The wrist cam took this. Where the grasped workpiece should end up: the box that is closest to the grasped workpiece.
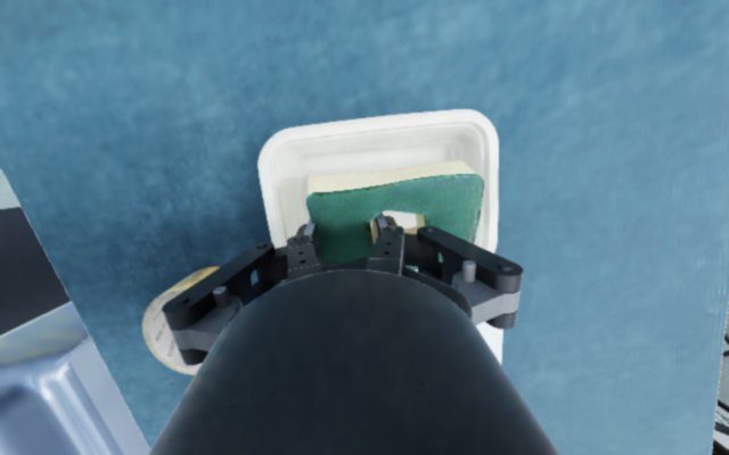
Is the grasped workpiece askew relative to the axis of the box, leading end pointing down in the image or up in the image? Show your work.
Leading end at (387, 213)
10 mm back along its center line: (389, 220)
If it were straight, that would be at (388, 216)
The difference has a component of 4.5 px down in the image
At about 1.37 px/mm, that's 4.5 / 1.37 = 3.3 mm
Its rear end leans asin(3.3 / 10) = 19° that way, so its leading end points up in the image
=> Up

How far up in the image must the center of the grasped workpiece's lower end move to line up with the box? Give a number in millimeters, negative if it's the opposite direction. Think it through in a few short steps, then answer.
Leading end at (387, 213), box at (383, 203)
Gap along the axis ≈ 12.6 mm
Pushed straight in, it lands at (385, 210)
Its miss has a component of 7.5 px down in the image
Scale that way ≈ 1.25 px/mm
Offset = 7.5 / 1.25 = 6.0 mm
=> 6.0

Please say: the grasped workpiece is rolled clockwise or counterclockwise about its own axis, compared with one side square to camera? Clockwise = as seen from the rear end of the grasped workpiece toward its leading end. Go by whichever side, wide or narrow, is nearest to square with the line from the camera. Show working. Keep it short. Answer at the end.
Across its leading end, its midline runs from (312, 221) to (460, 205)
Square to the camera, that would run from (317, 235) to (460, 191)
So it's rolled about 13° clockwise
=> Clockwise

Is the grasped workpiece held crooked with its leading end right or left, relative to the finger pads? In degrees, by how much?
Hard to tell from this view: probably between 60° left and 15° right. A closer look or another angle would help.

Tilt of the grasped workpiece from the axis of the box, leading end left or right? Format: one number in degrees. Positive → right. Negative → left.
-4

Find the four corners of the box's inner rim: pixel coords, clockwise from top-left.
(264, 140), (490, 118), (488, 259), (288, 278)

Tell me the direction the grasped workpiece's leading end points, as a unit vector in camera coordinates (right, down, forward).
[-0.08, -0.54, 0.84]

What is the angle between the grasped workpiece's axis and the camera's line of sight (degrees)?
32

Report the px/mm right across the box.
1.3

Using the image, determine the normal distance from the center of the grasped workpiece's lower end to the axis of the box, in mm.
6.3
